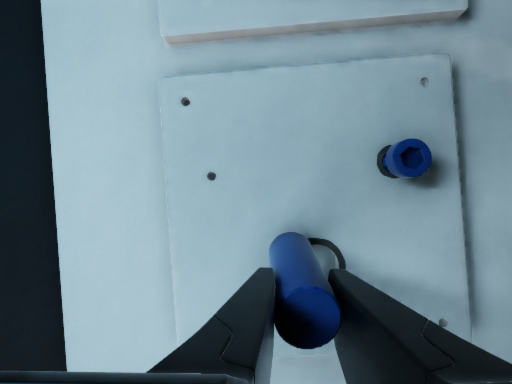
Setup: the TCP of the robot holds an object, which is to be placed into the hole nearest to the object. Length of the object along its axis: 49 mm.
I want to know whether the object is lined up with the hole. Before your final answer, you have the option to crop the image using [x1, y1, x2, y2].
[160, 130, 350, 320]
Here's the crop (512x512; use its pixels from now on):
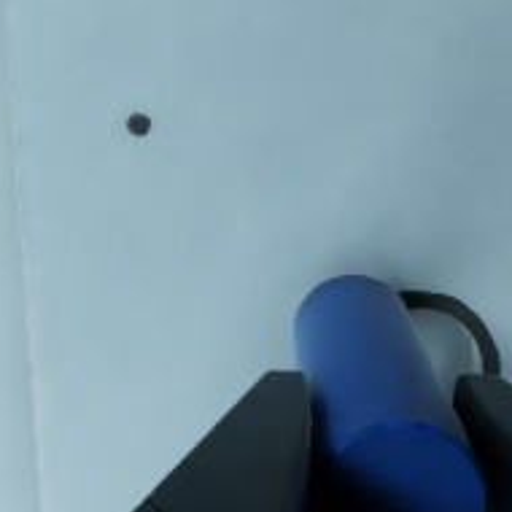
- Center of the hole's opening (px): [421, 369]
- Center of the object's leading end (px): [352, 330]
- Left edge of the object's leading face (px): [292, 331]
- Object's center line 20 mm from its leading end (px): [366, 385]

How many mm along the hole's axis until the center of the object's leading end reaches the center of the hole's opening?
Can't tell exactly when looking along the axis: roughly 0 to 8 mm. A side view would settle it.
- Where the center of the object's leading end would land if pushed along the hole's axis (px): [350, 325]

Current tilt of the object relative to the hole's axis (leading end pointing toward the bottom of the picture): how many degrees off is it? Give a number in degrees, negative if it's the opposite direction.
-8.9

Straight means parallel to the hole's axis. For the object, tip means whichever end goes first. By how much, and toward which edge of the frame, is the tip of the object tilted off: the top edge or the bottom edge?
8.9° toward the top edge

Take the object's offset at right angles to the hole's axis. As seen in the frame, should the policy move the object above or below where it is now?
Below

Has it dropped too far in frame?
No

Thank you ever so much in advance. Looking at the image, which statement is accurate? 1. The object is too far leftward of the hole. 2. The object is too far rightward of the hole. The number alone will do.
1
